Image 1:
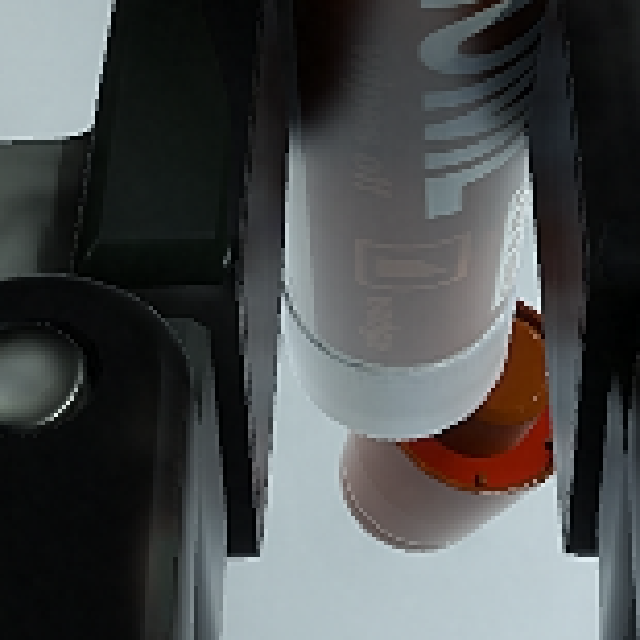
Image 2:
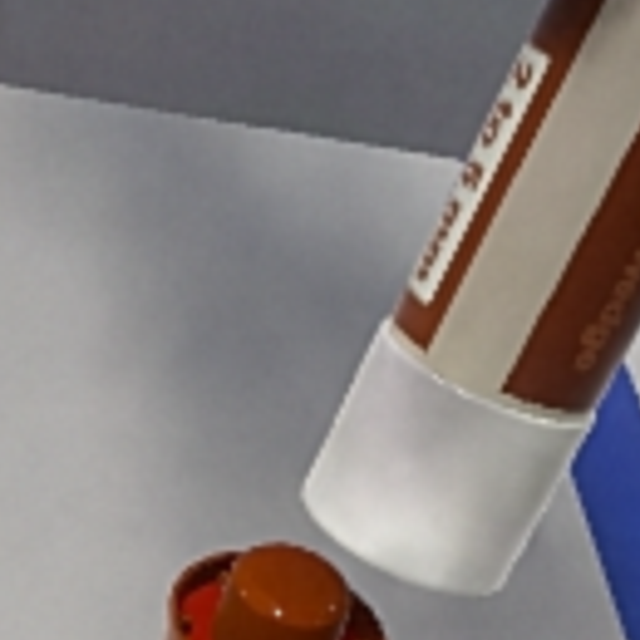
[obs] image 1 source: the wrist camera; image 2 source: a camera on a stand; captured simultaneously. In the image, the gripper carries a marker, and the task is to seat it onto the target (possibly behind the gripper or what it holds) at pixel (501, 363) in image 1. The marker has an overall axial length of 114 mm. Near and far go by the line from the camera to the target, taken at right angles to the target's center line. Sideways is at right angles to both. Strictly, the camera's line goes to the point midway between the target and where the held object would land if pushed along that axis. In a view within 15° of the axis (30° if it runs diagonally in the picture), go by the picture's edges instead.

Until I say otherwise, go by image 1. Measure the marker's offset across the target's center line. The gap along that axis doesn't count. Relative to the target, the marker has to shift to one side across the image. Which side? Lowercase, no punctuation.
right
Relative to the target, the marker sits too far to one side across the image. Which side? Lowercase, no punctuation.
left
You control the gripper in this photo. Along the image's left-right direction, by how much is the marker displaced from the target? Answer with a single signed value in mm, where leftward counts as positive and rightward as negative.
+9.7 mm
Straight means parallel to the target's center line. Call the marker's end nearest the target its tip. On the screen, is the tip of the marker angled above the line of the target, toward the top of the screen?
Yes
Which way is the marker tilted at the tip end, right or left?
Right
